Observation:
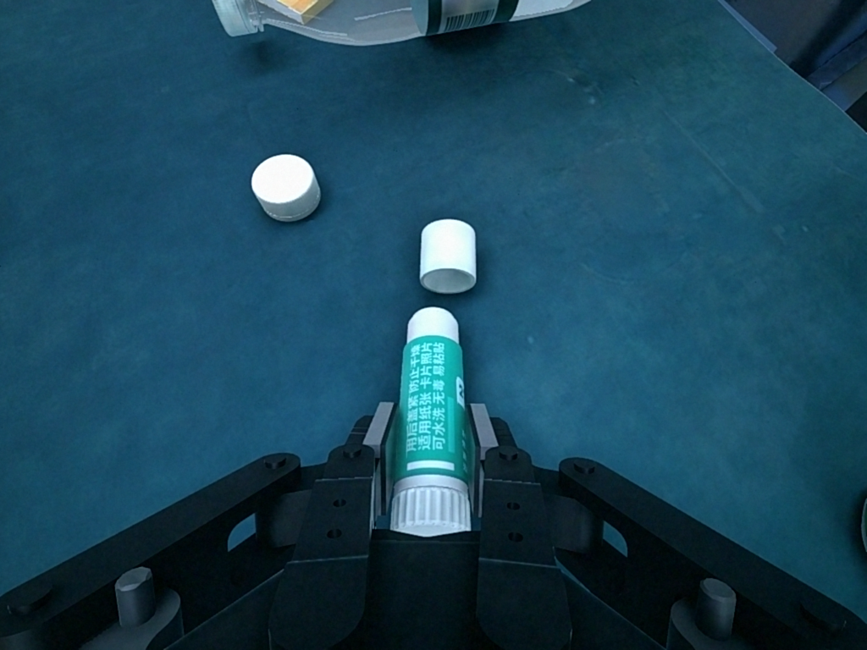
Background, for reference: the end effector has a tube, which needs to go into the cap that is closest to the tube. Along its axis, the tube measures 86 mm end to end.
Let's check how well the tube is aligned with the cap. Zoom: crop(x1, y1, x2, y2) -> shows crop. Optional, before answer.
crop(290, 210, 550, 470)
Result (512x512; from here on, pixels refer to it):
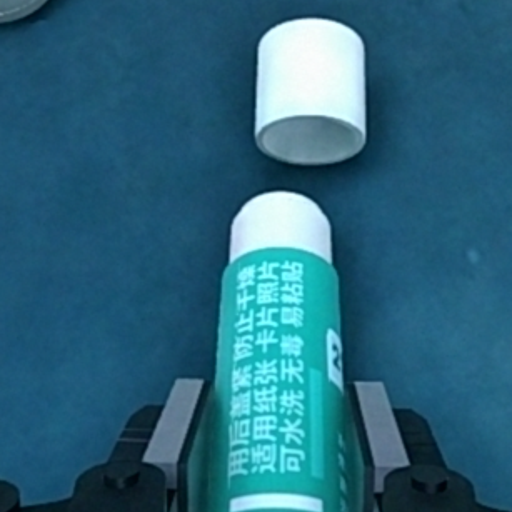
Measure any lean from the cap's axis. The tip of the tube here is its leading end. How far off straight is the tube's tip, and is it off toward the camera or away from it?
19°, away from the camera
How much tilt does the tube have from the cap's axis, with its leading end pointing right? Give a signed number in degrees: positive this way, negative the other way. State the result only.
-1
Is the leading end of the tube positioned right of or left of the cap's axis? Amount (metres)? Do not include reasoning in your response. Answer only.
left, 0.0062 m
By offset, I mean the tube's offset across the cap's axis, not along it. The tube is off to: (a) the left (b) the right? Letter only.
a
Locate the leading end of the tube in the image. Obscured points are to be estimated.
(281, 220)
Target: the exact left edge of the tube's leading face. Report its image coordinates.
(239, 220)
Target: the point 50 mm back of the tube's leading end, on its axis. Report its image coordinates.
(278, 428)
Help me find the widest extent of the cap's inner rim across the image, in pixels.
94 px
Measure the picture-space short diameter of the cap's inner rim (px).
43 px
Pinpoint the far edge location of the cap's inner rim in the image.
(309, 162)
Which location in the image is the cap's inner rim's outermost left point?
(262, 140)
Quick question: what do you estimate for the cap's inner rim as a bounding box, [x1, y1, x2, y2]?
[263, 118, 357, 162]
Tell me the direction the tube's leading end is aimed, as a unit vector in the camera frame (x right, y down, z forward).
[0.01, -0.76, 0.65]
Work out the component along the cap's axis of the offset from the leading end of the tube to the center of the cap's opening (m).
0.0194 m
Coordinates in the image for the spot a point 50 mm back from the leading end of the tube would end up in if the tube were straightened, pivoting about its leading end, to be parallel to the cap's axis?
(275, 453)
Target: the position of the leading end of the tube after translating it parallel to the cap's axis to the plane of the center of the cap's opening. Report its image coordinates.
(283, 141)
